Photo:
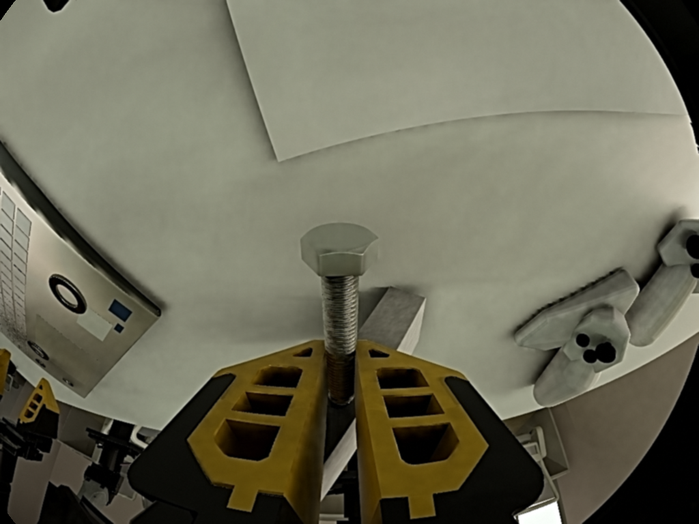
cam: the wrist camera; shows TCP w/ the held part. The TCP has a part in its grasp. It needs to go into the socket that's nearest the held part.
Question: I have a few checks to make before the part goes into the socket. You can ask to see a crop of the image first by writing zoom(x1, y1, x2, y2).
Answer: zoom(270, 330, 380, 440)
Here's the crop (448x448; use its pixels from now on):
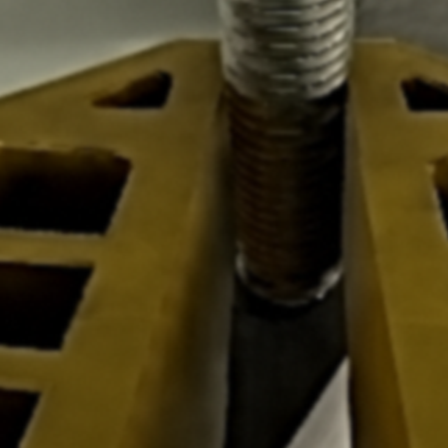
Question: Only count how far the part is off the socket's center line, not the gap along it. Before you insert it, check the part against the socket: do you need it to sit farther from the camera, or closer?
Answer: Farther
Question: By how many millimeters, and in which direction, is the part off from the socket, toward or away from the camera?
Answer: 2.2 mm toward the camera
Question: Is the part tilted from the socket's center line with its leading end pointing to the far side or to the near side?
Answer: near side
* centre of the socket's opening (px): (277, 270)
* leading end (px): (290, 267)
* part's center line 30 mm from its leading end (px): (286, 26)
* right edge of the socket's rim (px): (333, 260)
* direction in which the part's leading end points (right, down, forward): [-0.01, 0.87, 0.50]
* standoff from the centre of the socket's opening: 4.6 mm
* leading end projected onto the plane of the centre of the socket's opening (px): (294, 288)
